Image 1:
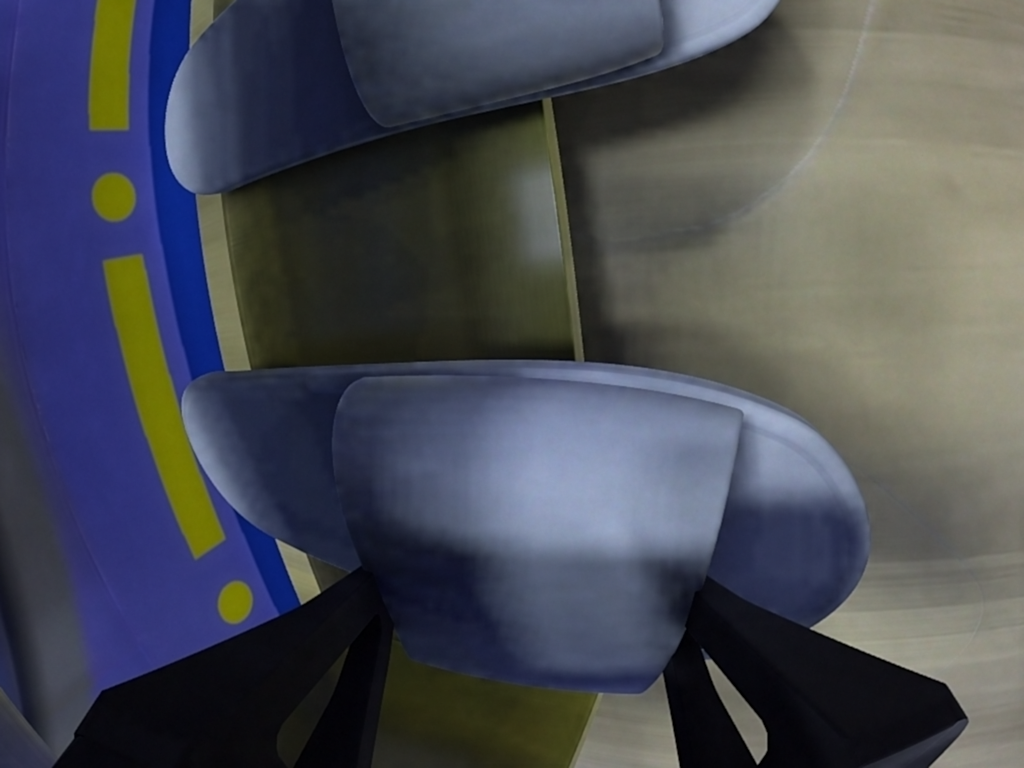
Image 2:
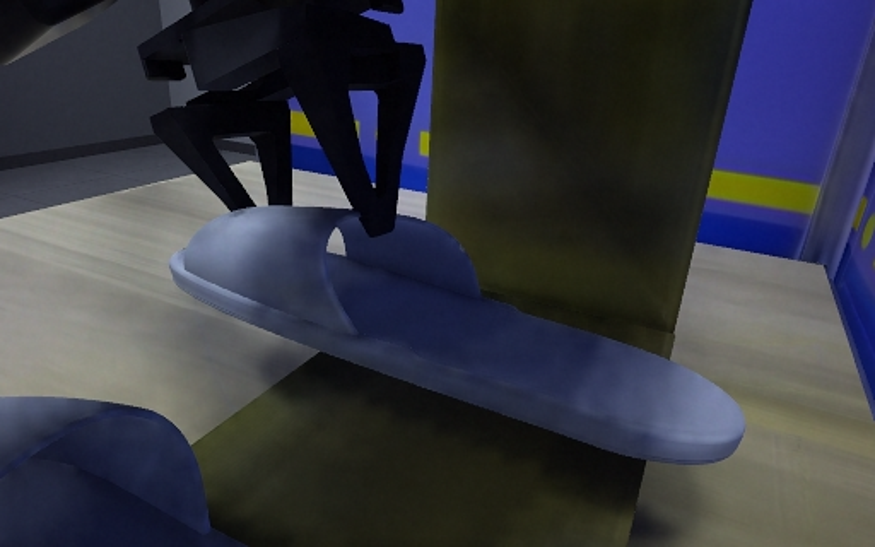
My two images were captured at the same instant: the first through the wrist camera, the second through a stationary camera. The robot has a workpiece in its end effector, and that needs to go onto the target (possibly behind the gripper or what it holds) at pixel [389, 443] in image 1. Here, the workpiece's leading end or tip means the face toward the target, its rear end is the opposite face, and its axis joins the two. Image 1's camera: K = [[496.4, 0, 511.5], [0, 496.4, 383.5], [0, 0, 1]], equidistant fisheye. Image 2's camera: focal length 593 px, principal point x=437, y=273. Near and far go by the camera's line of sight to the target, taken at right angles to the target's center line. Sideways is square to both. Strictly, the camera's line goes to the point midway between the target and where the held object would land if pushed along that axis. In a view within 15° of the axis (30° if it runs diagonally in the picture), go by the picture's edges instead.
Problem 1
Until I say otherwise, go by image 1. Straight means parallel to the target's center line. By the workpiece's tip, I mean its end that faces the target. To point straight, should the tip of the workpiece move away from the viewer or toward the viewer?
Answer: away

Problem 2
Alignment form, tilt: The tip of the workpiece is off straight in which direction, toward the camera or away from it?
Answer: The tip is off straight by 8° toward the camera.

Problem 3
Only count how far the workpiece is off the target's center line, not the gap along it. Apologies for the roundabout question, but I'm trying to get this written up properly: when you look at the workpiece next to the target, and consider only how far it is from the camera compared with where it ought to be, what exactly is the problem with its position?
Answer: It's too close to the camera

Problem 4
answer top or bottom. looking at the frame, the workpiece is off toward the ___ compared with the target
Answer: bottom

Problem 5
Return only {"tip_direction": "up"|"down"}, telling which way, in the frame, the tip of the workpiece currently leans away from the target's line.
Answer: {"tip_direction": "up"}
